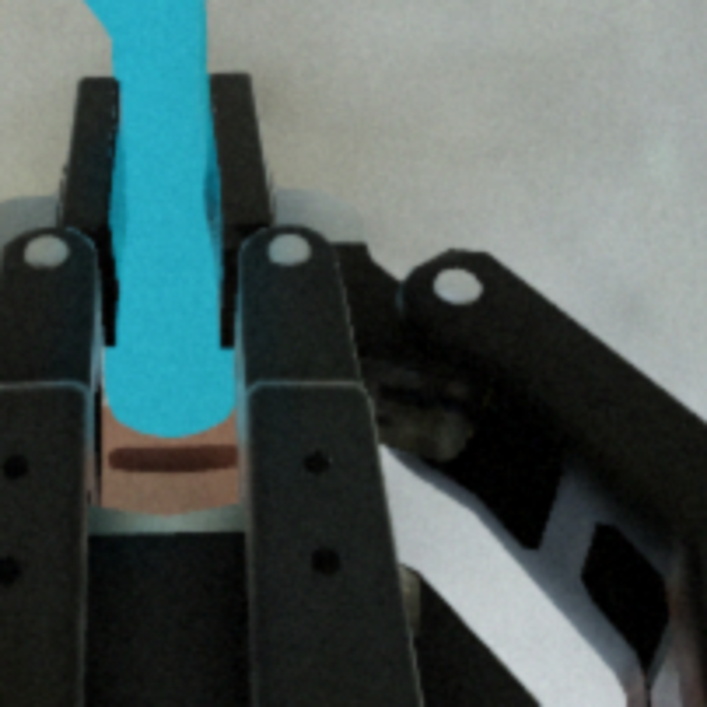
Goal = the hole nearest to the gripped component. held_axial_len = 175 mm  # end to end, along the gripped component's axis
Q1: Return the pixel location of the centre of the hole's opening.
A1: (176, 459)
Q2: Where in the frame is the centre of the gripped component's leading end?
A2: (173, 428)
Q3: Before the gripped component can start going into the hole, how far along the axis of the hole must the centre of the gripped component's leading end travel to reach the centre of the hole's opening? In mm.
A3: 5 mm
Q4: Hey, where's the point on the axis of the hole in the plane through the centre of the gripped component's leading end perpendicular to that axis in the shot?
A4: (176, 439)
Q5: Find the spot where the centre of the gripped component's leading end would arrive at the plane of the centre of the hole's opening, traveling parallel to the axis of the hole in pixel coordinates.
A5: (173, 448)
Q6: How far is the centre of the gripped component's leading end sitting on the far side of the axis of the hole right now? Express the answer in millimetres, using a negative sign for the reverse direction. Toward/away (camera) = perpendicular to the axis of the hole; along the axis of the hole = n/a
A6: 3
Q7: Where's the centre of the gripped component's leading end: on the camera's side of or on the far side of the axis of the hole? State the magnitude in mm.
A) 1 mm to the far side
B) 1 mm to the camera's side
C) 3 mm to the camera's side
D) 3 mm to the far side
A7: D
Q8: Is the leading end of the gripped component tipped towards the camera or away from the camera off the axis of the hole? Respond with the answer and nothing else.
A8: Away
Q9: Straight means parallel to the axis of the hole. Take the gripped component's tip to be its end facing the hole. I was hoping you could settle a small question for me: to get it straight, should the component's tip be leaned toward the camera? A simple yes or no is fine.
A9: Yes
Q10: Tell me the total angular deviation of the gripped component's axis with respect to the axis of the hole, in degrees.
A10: 14
